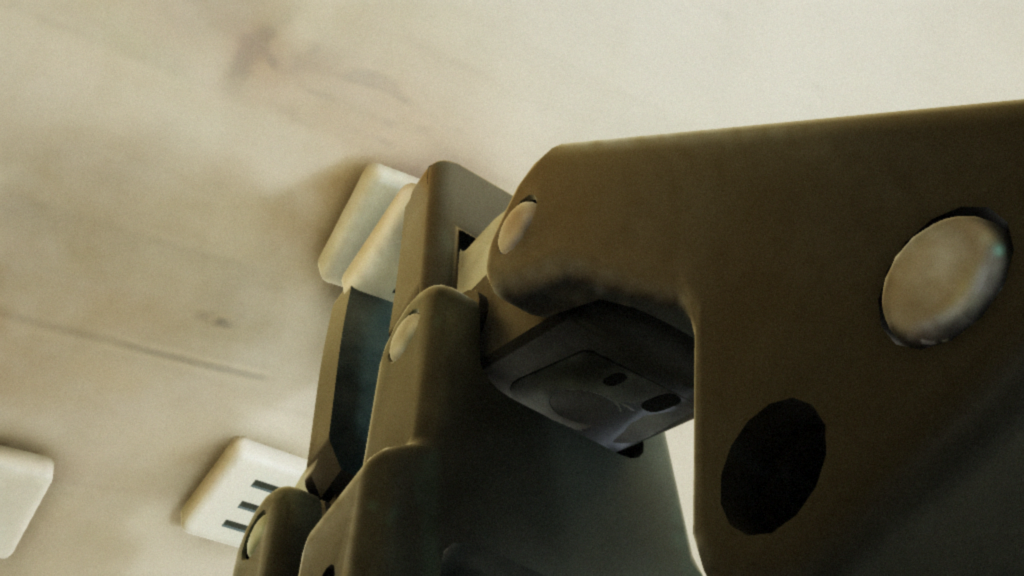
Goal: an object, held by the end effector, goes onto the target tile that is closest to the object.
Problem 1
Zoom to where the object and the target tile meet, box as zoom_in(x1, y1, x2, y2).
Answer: zoom_in(210, 50, 560, 400)
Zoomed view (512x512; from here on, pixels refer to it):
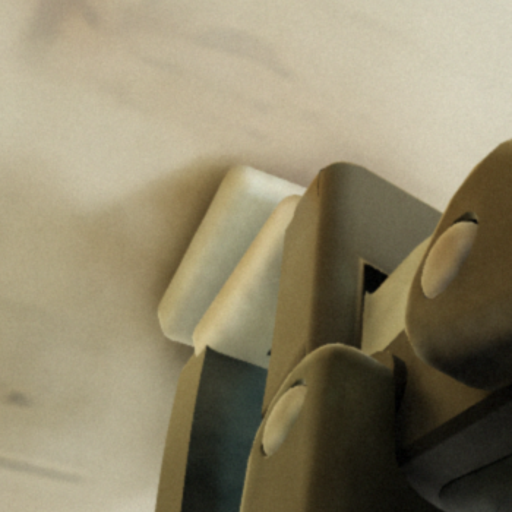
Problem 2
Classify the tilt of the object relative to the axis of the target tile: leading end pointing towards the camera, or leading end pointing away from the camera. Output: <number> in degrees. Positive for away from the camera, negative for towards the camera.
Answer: -6
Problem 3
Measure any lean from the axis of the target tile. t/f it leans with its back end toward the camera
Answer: false
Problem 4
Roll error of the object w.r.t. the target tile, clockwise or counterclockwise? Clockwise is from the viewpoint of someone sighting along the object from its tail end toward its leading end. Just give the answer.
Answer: Clockwise
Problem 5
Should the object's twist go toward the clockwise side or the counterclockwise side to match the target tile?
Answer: counterclockwise
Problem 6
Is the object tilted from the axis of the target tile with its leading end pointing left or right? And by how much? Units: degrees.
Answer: Right, 4°
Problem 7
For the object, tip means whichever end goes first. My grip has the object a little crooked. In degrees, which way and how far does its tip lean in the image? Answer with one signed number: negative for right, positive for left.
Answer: -4°
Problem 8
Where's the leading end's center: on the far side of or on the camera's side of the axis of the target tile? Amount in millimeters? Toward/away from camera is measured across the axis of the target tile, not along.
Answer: Camera's side, 2.5 mm
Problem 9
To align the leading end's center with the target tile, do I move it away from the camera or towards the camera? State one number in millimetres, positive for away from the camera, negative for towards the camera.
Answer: 2.5
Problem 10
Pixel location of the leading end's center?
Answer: [322, 298]
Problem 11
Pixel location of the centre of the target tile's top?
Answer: [284, 290]
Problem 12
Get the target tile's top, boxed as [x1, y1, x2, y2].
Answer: [156, 178, 410, 391]
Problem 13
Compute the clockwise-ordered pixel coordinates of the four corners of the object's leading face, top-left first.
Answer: [287, 187], [457, 256], [352, 395], [185, 339]
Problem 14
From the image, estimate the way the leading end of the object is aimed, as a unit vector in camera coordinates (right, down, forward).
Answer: [-0.24, -0.64, 0.73]
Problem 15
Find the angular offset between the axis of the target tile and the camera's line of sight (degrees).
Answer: 33°
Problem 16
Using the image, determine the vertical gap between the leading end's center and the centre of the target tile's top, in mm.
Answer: 7.5 mm
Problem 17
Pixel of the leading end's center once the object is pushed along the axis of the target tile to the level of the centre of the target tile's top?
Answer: [305, 259]
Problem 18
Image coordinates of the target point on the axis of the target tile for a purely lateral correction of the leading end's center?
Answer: [299, 330]
